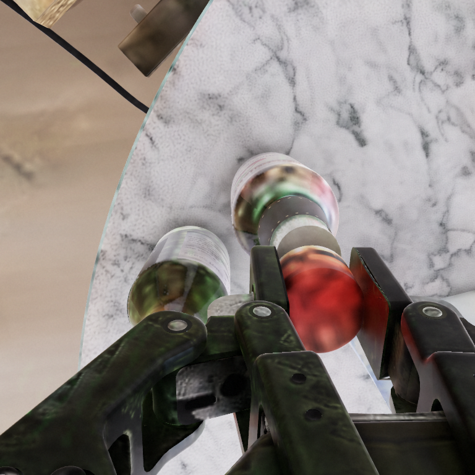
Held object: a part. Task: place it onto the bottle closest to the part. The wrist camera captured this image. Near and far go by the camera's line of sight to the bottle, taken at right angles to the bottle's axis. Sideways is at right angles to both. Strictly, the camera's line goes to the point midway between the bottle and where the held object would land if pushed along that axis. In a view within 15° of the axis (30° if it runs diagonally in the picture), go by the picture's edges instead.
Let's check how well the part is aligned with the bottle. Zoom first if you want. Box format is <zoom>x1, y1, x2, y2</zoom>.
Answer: <zoom>250, 160, 420, 330</zoom>
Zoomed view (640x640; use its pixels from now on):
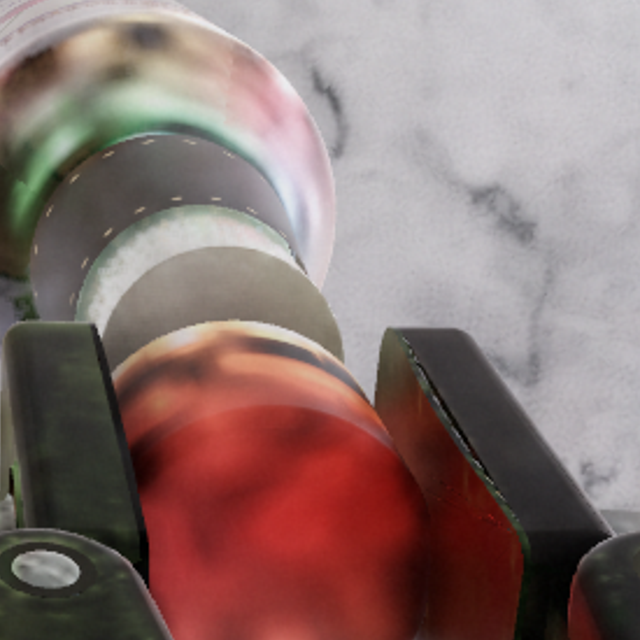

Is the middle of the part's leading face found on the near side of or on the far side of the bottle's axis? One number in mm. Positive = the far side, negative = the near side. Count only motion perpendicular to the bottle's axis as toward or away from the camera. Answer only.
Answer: 3.9

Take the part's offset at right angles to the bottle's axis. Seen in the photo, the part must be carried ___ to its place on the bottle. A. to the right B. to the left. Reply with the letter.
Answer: A

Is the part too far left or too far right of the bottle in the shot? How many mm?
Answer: Left, 3.5 mm

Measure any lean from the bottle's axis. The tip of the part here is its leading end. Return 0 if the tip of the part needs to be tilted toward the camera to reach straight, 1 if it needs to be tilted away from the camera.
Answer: 1

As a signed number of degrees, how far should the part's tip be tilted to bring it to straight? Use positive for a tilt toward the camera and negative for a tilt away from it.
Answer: -4°
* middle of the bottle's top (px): (221, 368)
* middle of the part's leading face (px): (226, 469)
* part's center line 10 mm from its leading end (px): (247, 515)
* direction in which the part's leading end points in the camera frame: [-0.04, -0.27, 0.96]
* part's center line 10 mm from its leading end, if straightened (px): (244, 506)
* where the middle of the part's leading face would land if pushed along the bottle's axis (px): (204, 425)
